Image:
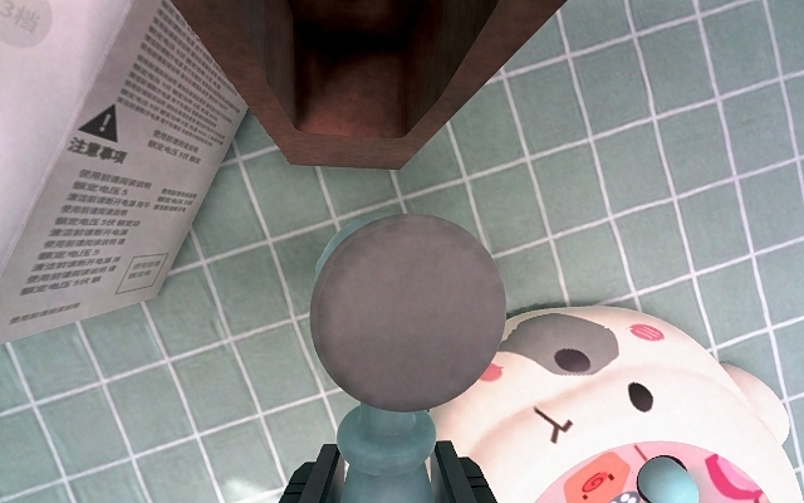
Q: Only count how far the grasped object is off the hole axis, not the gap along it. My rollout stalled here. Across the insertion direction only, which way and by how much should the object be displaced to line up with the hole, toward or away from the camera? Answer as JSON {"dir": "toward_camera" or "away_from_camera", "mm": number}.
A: {"dir": "toward_camera", "mm": 5}
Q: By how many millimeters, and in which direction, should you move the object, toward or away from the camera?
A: 5 mm toward the camera
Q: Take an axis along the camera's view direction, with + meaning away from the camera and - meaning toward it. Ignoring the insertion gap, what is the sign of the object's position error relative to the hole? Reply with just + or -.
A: +
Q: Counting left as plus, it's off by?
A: -7 mm
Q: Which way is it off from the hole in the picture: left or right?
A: Right
